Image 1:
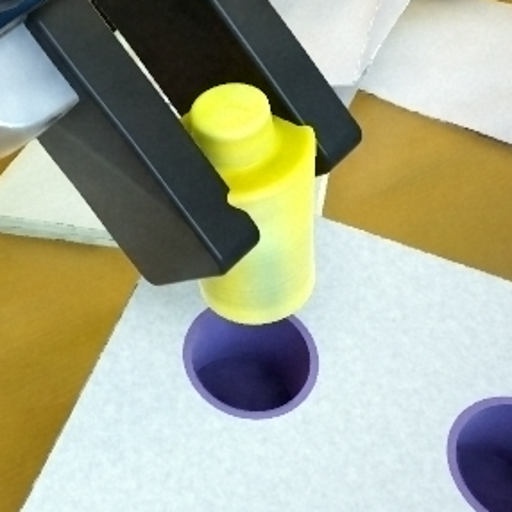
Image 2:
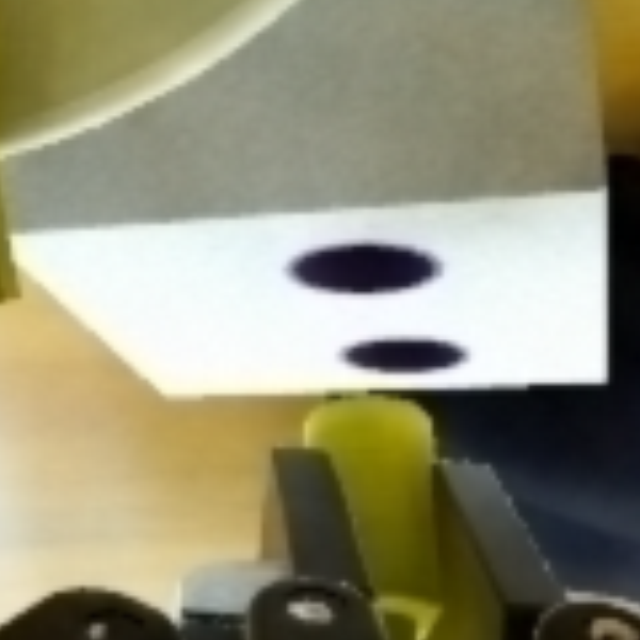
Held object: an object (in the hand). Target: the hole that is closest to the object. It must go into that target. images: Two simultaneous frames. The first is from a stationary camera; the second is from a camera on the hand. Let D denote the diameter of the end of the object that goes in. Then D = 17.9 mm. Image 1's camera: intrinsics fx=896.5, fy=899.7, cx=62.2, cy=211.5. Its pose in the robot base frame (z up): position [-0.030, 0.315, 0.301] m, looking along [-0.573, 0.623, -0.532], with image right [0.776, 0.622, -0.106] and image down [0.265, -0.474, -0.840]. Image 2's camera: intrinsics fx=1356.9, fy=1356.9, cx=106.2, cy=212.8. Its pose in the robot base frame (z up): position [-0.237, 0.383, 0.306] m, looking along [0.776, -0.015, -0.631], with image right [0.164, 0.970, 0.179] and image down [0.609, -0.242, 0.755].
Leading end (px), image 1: [256, 278]
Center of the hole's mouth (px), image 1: [250, 355]
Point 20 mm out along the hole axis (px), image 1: [265, 292]
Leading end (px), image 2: [368, 425]
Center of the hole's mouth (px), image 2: [363, 270]
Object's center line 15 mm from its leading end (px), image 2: [371, 535]
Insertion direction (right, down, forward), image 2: [0.05, -0.93, 0.38]
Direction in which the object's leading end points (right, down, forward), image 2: [0.08, -0.80, 0.59]
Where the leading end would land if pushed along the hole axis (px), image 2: [365, 265]
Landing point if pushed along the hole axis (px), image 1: [241, 349]

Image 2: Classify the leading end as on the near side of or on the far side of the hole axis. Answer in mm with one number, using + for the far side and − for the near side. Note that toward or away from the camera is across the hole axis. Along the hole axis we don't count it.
-2

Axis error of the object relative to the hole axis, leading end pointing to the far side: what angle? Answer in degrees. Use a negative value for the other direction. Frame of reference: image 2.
+14

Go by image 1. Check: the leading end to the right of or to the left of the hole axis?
Left

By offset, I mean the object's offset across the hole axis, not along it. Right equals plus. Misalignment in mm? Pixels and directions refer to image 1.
-2 mm
